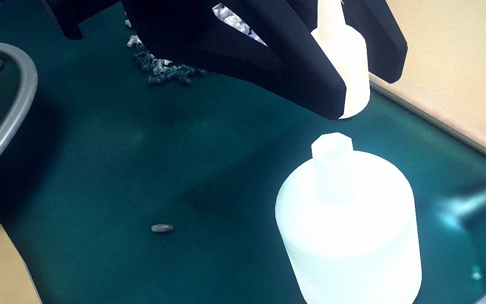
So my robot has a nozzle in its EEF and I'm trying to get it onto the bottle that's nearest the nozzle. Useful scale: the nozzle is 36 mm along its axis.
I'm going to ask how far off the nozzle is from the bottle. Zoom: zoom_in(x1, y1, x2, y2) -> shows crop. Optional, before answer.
zoom_in(220, 0, 470, 250)
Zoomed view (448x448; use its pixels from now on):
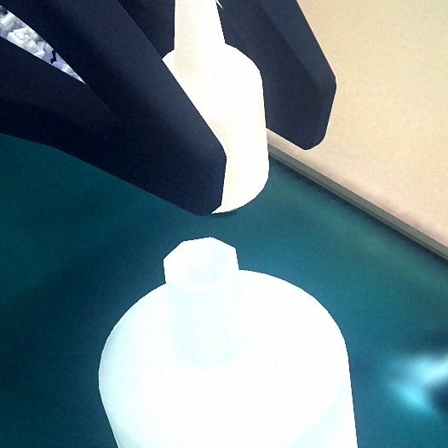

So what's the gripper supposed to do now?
Swing the nozzle's rear end 3.7° left and 7.6° away from the camera, pivoting on its bottom. Shift the nozzle 4 mm left and 1 mm away from the camera. Then push it straight on.
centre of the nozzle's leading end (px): [212, 170]
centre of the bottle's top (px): [200, 264]
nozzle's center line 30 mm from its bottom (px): [203, 19]
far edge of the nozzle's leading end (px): [205, 131]
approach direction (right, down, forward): [0.22, 0.69, 0.69]
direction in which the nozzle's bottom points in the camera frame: [0.16, 0.60, 0.78]
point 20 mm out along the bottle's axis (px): [184, 174]
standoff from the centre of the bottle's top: 21 mm
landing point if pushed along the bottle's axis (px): [227, 265]
